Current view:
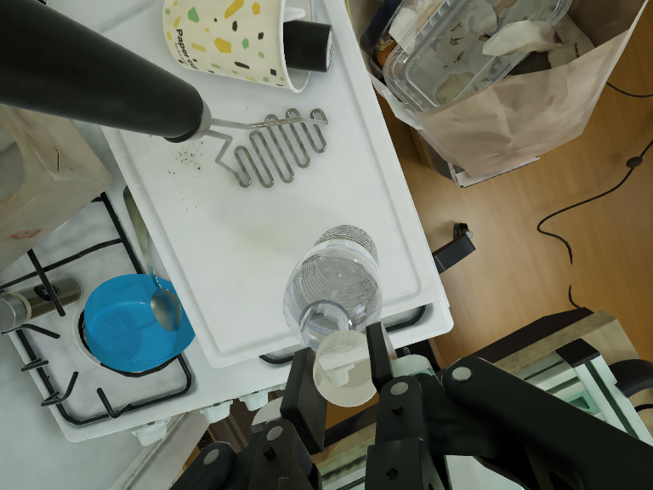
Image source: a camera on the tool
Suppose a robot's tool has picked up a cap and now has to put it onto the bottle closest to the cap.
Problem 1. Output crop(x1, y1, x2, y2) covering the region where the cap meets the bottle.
crop(270, 280, 460, 470)
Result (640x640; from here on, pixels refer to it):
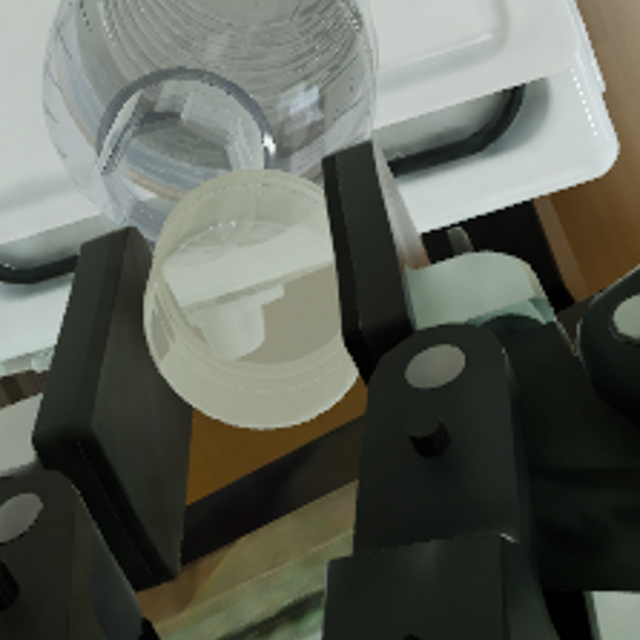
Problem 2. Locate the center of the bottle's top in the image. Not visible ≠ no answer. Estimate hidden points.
[175, 186]
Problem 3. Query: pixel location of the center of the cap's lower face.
[261, 272]
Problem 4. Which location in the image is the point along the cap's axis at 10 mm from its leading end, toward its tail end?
[256, 312]
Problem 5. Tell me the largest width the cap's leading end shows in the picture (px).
219 px
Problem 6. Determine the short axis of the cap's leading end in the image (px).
202 px
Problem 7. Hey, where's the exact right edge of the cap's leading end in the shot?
[368, 297]
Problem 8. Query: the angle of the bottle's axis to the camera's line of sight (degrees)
27°
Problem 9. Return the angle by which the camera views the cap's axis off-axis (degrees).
27°
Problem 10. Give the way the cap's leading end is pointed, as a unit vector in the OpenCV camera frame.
[0.12, -0.12, 0.99]
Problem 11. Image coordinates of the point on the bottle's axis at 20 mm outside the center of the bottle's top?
[155, 256]
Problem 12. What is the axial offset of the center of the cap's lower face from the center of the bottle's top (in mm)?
20.4 mm
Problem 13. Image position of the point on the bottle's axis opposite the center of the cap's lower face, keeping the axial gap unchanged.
[154, 258]
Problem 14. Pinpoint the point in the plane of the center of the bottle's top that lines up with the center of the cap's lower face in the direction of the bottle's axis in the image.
[269, 198]
